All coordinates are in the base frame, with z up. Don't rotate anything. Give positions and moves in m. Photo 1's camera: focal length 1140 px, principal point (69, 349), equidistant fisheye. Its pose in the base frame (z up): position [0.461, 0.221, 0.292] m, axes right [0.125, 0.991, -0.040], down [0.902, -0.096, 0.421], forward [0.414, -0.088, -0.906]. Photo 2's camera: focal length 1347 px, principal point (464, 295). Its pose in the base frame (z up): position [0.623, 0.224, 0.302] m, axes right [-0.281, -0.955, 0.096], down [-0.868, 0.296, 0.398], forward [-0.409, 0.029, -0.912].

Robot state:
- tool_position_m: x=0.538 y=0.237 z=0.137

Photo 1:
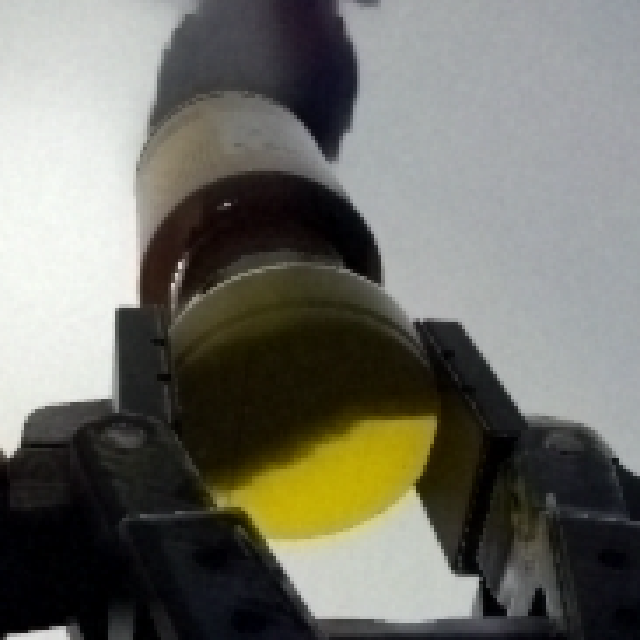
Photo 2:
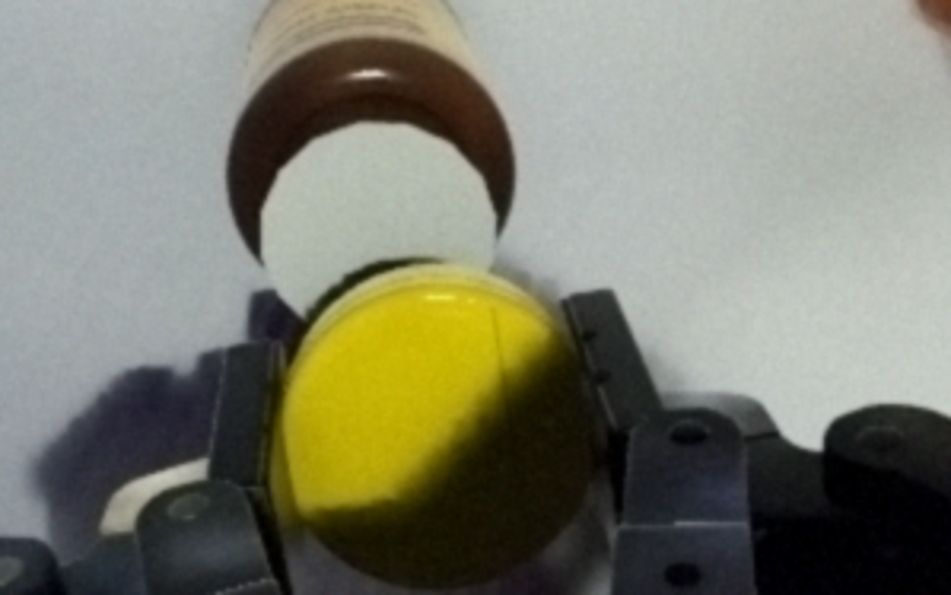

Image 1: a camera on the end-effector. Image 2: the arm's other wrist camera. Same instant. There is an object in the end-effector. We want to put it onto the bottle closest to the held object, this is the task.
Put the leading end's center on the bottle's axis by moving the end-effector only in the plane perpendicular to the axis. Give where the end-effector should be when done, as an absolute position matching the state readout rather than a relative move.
x=0.550 y=0.240 z=0.137
